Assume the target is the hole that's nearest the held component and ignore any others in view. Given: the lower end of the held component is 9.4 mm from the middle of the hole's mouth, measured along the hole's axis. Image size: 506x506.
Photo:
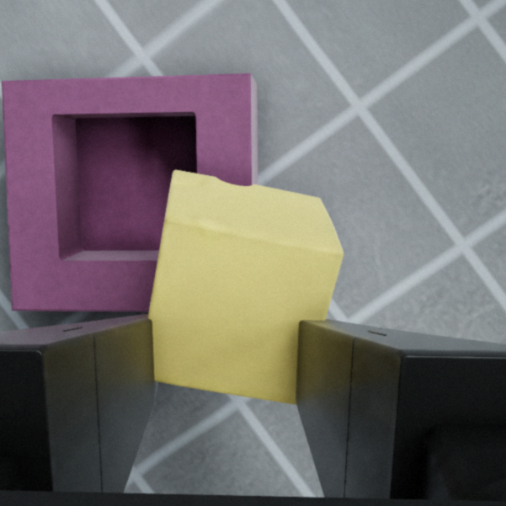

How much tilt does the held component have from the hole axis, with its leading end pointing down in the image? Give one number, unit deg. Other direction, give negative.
-16

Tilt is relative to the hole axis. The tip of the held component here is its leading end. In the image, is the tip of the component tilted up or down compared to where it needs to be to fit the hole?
up

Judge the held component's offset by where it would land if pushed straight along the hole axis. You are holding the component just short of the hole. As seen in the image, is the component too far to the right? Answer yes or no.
Yes

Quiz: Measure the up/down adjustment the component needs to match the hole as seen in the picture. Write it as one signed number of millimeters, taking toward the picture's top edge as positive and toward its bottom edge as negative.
+14 mm

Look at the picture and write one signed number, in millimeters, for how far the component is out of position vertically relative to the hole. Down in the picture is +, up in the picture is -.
+14 mm

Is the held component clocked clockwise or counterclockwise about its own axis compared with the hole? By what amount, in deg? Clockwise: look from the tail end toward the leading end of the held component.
clockwise, 13 degrees

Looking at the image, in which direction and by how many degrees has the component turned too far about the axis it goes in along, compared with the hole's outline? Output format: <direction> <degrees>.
clockwise 13

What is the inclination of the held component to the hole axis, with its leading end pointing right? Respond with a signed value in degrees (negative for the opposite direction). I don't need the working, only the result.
-7

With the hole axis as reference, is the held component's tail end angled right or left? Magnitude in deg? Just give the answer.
right, 7 degrees

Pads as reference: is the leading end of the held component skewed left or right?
left
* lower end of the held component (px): (232, 251)
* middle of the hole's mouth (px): (125, 187)
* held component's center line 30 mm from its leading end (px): (236, 309)
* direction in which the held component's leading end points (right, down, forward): [0.01, -0.37, 0.93]
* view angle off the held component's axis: 23 degrees
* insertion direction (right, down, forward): [0.12, -0.11, 0.99]
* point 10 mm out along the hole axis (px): (115, 189)
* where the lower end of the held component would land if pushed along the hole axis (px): (235, 246)
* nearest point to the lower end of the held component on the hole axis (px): (116, 189)
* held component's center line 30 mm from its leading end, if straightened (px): (219, 270)
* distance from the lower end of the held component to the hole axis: 31 mm
